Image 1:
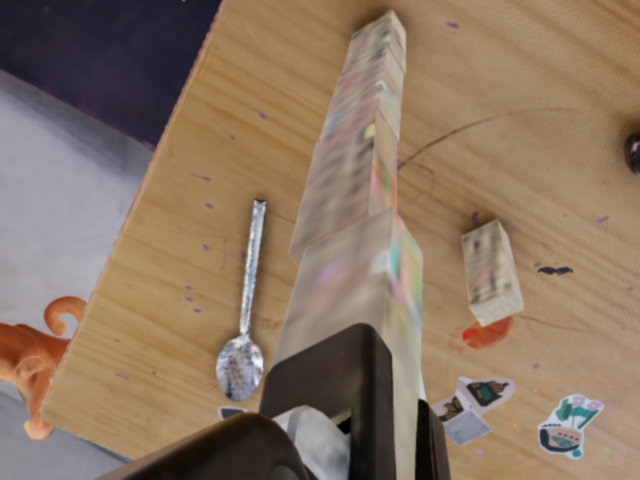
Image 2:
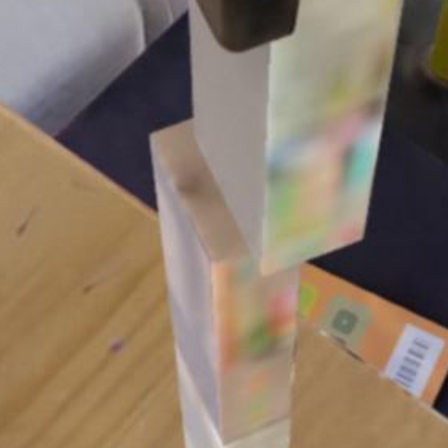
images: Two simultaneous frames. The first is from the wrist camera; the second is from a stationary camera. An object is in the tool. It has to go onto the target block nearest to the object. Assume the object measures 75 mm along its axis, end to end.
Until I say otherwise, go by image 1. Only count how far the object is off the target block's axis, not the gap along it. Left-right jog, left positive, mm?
5 mm
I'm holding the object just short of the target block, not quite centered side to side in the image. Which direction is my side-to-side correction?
Leftward.
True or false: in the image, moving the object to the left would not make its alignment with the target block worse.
True
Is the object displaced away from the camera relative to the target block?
No
